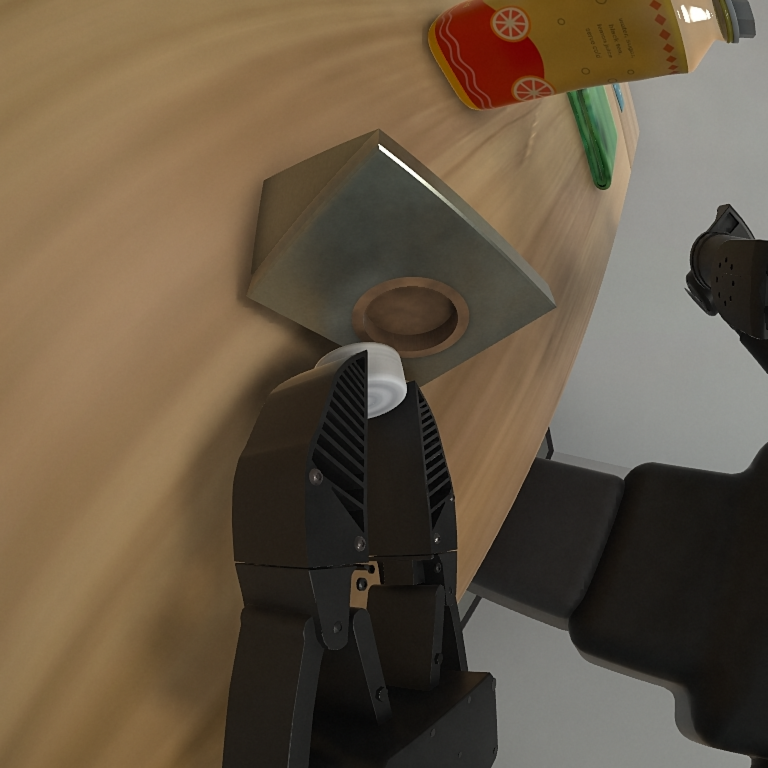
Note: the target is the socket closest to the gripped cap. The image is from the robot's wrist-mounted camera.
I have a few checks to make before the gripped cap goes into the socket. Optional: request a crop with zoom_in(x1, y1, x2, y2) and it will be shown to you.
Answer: zoom_in(170, 230, 480, 540)
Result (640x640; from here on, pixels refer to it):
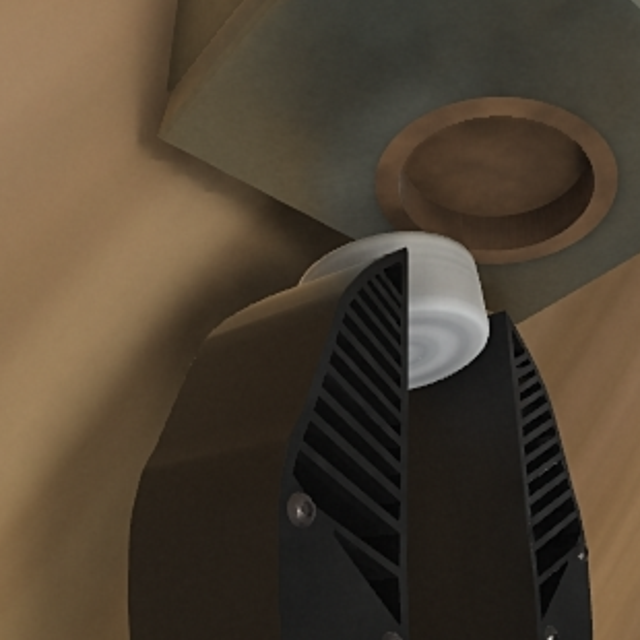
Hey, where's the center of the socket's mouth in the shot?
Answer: (496, 189)
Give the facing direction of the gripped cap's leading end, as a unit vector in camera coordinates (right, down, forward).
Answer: [-0.22, -0.85, 0.48]
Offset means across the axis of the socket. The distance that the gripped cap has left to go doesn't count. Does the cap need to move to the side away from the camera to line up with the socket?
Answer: No
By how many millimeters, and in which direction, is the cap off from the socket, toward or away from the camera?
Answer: 16 mm away from the camera
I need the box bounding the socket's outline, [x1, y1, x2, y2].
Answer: [398, 116, 594, 250]
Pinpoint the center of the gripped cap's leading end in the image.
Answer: (386, 286)
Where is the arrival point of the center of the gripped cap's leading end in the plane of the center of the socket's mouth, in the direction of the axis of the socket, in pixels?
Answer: (388, 248)
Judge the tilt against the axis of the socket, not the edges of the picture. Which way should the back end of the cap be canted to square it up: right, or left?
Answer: It should be canted left.
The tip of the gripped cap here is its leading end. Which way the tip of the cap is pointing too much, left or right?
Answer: It points too much to the left.
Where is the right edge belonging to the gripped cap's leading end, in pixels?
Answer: (475, 269)
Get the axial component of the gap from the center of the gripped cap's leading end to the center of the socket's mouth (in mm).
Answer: 8
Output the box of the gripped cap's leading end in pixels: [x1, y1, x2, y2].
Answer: [295, 230, 475, 332]
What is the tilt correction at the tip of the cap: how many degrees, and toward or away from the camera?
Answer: 4° away from the camera
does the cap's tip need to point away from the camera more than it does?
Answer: yes
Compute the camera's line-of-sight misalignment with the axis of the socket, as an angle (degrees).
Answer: 47
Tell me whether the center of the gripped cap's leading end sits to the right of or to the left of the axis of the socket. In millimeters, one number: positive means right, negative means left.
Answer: -18
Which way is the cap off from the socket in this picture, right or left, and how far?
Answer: Left, 18 mm
